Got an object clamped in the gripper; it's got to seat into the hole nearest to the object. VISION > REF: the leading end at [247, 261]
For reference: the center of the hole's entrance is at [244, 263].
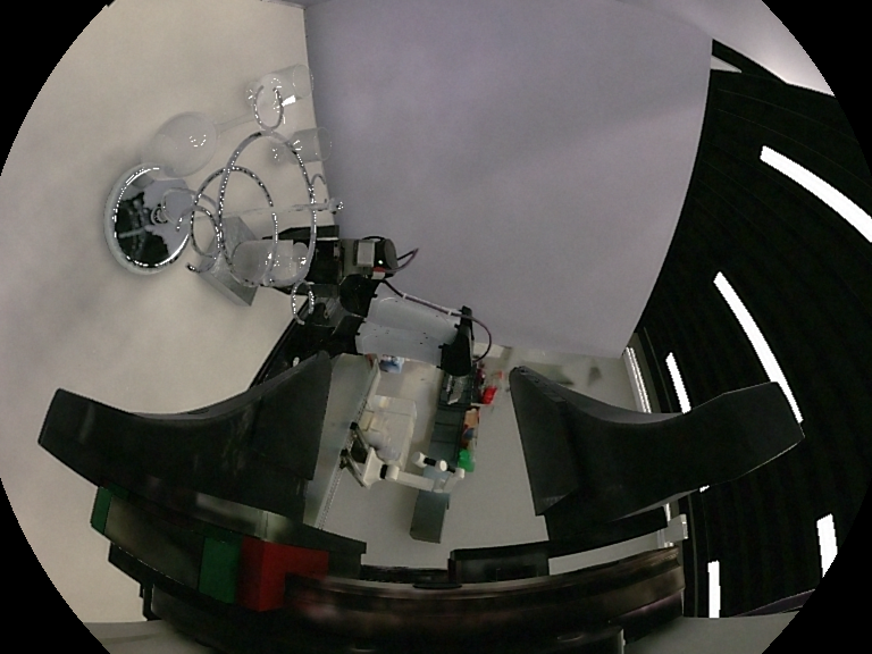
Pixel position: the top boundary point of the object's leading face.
[247, 241]
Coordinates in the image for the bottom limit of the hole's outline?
[243, 284]
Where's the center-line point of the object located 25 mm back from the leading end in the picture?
[257, 261]
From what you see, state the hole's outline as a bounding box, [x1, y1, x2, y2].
[229, 241, 257, 284]
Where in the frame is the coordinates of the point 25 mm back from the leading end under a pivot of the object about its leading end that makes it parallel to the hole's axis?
[257, 261]
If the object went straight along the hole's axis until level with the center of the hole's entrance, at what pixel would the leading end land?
[243, 261]
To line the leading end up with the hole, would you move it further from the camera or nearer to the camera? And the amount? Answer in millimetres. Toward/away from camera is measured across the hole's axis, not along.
Can't tell exactly from this view: somewhere between 1.0 mm nearer and 12.0 mm further. A closer look or another angle would help.
